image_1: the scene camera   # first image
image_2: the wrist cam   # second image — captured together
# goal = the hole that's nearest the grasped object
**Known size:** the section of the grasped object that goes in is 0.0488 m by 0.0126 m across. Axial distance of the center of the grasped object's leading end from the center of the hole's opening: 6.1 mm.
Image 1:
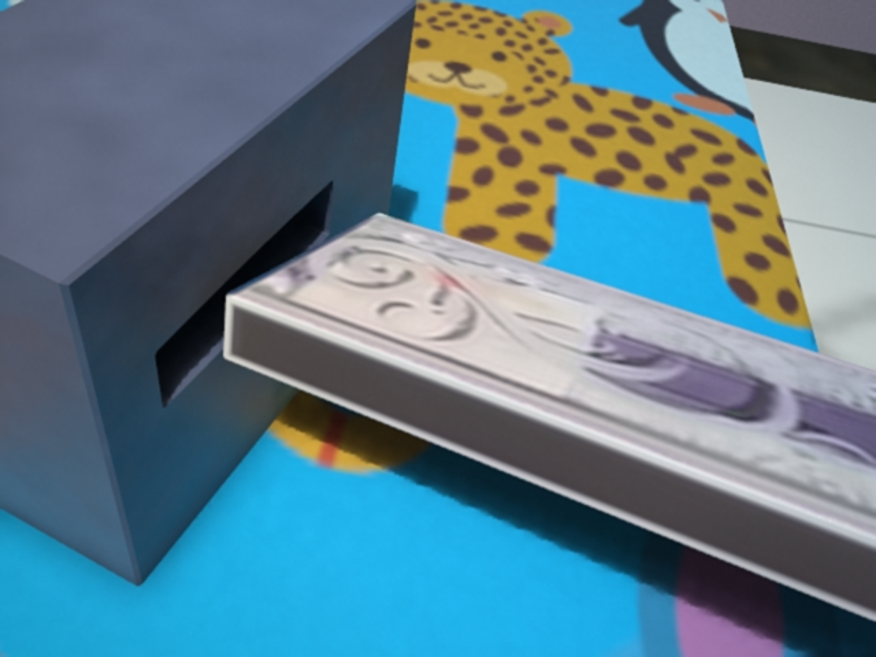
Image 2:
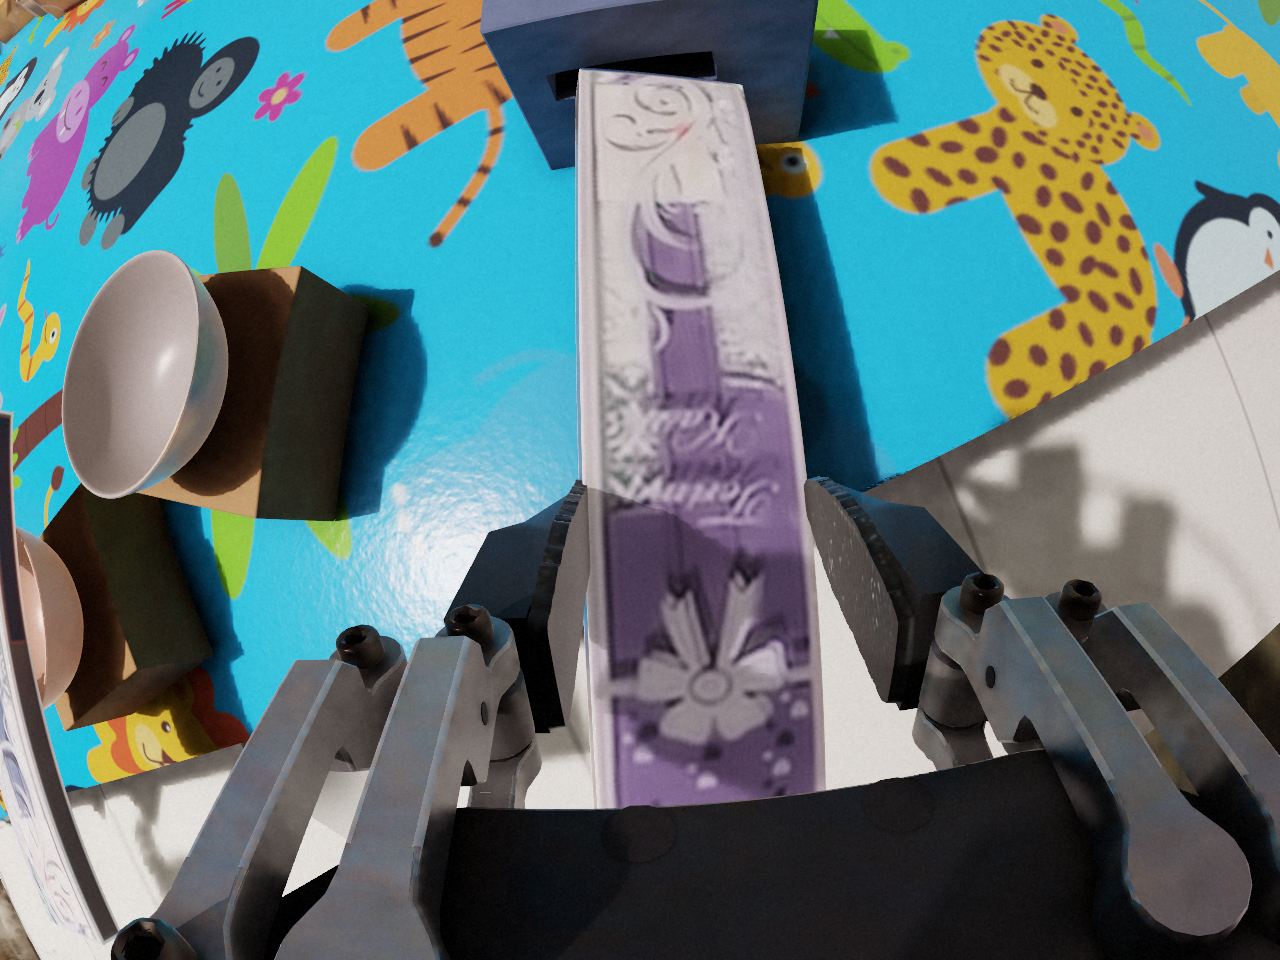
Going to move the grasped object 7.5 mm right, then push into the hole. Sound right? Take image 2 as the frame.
No. That move goes the wrong way. Tilt the grasped object's rear end 8 degrees away from the camera, pivoting on its leading end. Twist it 18 degrees counterclockwise, as seen from its rear end. Shift the grasped object 7.5 mm left. Then push it straight in.
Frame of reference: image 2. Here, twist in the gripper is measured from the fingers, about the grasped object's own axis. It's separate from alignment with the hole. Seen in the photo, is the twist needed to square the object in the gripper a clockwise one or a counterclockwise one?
It's a counterclockwise twist.
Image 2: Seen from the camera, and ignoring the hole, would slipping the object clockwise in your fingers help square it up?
No
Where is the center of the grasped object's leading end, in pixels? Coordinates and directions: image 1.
[309, 276]
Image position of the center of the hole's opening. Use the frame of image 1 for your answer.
[255, 284]
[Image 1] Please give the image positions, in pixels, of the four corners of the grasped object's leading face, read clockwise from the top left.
[224, 292], [378, 211], [371, 264], [221, 359]
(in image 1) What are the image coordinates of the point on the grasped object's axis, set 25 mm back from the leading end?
[436, 321]
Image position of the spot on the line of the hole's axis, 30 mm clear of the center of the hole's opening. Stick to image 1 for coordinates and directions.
[410, 357]
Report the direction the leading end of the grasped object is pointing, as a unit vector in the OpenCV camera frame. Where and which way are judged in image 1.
[-0.90, -0.32, 0.30]
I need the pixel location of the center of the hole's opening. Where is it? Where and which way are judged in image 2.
[632, 75]
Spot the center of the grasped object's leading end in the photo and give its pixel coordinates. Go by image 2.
[659, 87]
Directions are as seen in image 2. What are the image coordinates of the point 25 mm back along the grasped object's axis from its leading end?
[665, 144]
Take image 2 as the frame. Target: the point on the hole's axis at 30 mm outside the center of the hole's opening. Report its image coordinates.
[640, 150]
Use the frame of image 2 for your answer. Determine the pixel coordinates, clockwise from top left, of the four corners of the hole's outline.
[544, 74], [715, 49], [717, 80], [556, 102]
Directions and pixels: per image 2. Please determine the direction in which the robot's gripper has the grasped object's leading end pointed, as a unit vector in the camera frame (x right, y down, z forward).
[-0.05, -0.98, 0.22]
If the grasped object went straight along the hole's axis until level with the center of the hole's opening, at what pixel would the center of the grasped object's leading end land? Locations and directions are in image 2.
[657, 73]
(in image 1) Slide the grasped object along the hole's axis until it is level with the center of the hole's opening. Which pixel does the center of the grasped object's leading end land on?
[279, 262]
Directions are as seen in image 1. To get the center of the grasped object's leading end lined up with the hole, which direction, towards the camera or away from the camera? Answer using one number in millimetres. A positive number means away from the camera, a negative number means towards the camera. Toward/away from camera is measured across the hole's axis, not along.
-5.4
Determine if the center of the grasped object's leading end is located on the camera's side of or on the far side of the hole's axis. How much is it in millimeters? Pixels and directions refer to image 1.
5.4 mm to the far side
